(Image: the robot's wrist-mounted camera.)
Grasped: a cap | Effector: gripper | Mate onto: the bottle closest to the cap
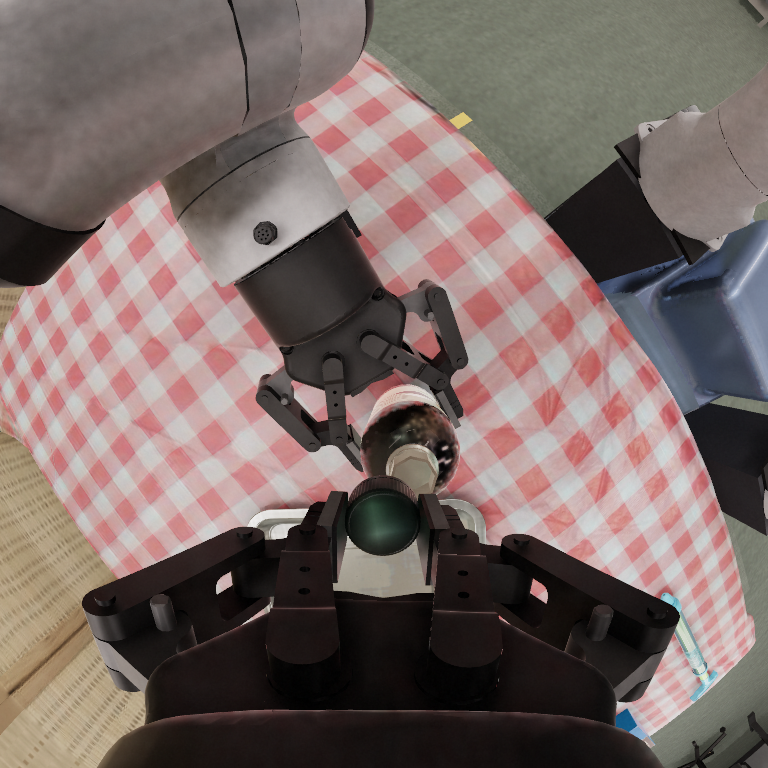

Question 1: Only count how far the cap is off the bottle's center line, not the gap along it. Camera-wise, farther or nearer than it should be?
Farther

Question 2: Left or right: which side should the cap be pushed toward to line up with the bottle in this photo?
right
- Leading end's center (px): (382, 507)
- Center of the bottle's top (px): (413, 479)
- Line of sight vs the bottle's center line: 19.5°
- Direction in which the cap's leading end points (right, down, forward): [0.00, -0.08, 1.00]
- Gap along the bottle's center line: 33.1 mm
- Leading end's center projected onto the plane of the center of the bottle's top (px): (385, 481)
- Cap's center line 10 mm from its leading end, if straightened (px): (382, 517)
